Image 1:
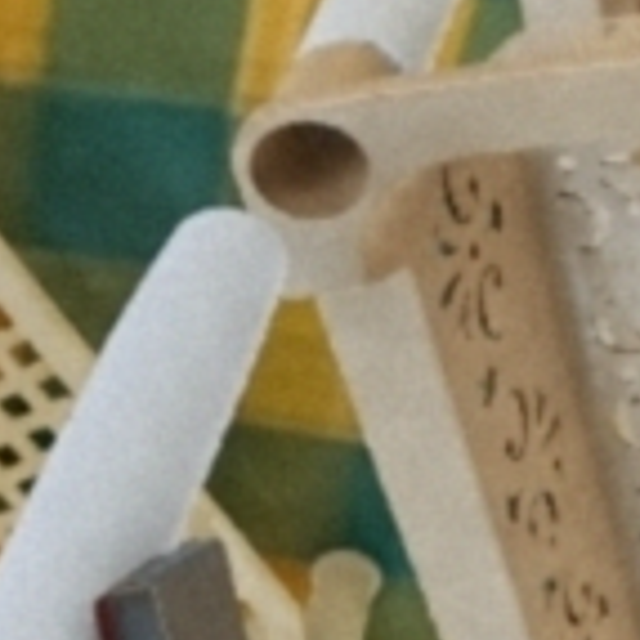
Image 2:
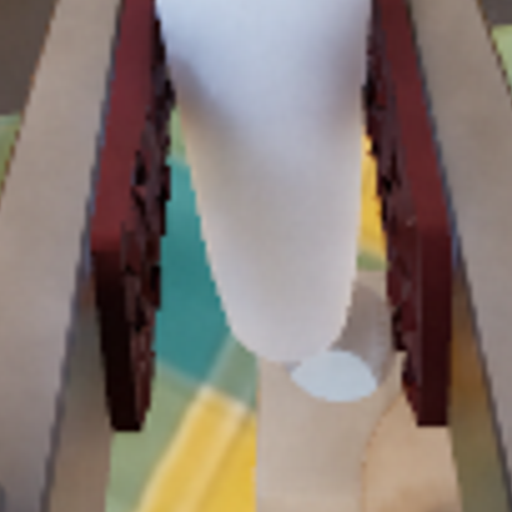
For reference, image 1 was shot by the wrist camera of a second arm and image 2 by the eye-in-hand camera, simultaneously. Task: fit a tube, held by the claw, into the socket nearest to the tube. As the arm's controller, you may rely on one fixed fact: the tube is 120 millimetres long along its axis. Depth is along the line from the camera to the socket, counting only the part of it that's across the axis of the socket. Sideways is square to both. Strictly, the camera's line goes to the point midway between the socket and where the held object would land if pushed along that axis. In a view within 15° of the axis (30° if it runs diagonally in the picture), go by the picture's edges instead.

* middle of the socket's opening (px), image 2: (337, 338)
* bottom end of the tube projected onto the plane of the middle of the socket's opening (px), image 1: (261, 182)
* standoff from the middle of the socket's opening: 16.2 mm
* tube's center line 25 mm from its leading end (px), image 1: (168, 380)
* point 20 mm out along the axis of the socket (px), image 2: (341, 291)
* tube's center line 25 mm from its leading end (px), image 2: (280, 223)
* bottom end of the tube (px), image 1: (229, 257)
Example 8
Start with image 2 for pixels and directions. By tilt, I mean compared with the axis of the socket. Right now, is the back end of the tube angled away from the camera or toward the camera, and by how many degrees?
Away from the camera, 3 degrees
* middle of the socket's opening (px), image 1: (309, 170)
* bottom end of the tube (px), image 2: (286, 302)
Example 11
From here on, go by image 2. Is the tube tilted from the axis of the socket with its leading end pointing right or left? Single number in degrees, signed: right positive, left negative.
1
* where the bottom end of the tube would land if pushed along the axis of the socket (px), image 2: (286, 339)
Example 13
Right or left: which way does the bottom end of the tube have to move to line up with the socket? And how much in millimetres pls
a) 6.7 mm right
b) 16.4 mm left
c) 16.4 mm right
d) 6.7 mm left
a
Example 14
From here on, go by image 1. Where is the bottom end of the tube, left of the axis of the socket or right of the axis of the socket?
left
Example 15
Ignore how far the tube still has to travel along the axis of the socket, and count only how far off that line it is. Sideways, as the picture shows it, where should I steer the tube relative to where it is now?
Further right
